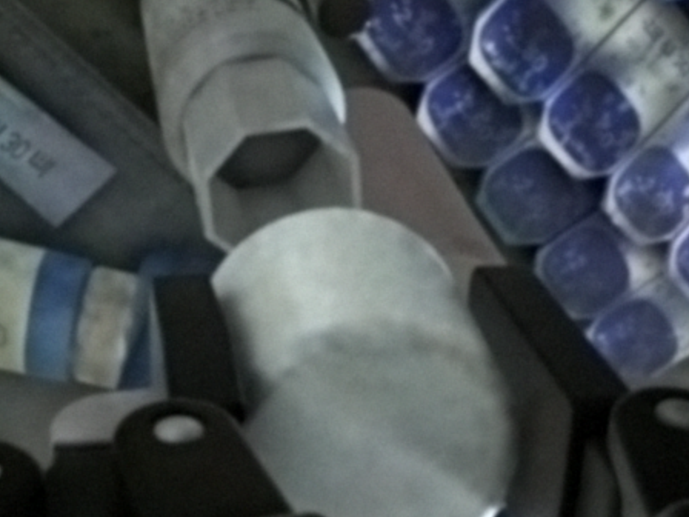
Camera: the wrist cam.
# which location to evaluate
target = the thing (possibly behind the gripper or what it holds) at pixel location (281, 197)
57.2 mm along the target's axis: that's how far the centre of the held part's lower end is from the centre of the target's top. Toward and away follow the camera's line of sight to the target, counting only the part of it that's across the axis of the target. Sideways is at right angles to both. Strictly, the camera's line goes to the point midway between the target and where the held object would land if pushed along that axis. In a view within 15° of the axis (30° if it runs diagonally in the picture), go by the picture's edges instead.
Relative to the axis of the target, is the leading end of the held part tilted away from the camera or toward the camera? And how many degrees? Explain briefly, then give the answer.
If it were straight, the held part would be seen about 31° from end-on
It's seen about 27° from end-on
Its rear end leans 31 - 27 = 4° toward the camera, so its leading end points away from the camera
Final answer: away, 4 deg

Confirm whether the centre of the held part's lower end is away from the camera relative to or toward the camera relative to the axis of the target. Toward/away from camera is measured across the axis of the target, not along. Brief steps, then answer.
Leading end at (325, 326), target at (281, 197)
Gap along the axis ≈ 57.2 mm
Pushed straight on, it lands at (264, 158)
Its miss has a component of 42.3 px toward the camera
Scale that way ≈ 5.42 px/mm
Offset = 42.3 / 5.42 = 7.8 mm
Final answer: toward

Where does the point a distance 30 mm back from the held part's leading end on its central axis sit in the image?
(367, 441)

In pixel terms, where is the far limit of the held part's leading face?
(364, 432)

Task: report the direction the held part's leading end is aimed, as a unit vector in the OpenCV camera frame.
[-0.04, -0.39, 0.92]

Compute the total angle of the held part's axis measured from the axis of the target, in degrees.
4 deg
